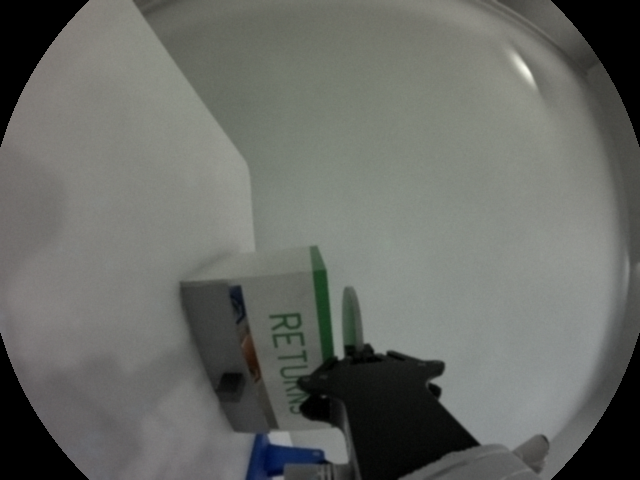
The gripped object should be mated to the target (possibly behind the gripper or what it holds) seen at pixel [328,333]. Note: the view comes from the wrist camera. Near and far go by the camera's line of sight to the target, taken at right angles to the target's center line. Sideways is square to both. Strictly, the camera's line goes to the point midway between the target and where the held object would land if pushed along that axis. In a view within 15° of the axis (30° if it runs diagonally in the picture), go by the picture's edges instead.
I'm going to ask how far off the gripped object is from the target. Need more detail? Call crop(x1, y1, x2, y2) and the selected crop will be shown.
crop(200, 100, 580, 480)
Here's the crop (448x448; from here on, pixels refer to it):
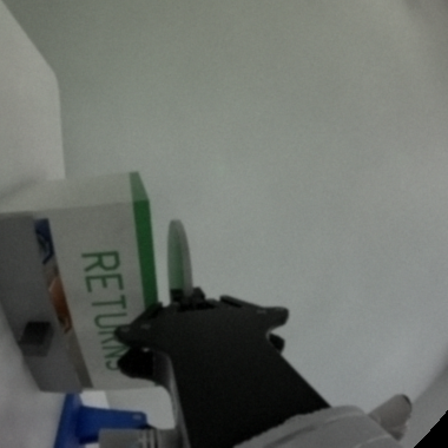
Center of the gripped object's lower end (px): (174, 279)
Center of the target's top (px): (151, 274)
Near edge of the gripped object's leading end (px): (183, 279)
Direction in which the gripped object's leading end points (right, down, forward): [-1.00, 0.04, -0.02]
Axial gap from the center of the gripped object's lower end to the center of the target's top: 17.8 mm
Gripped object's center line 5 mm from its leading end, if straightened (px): (180, 279)
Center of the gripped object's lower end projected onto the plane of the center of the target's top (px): (153, 282)
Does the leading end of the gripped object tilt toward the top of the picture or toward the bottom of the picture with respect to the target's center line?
Up
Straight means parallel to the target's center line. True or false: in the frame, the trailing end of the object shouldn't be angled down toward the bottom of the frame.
True
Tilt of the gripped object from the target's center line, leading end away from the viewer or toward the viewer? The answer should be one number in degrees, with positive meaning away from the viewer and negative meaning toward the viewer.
0
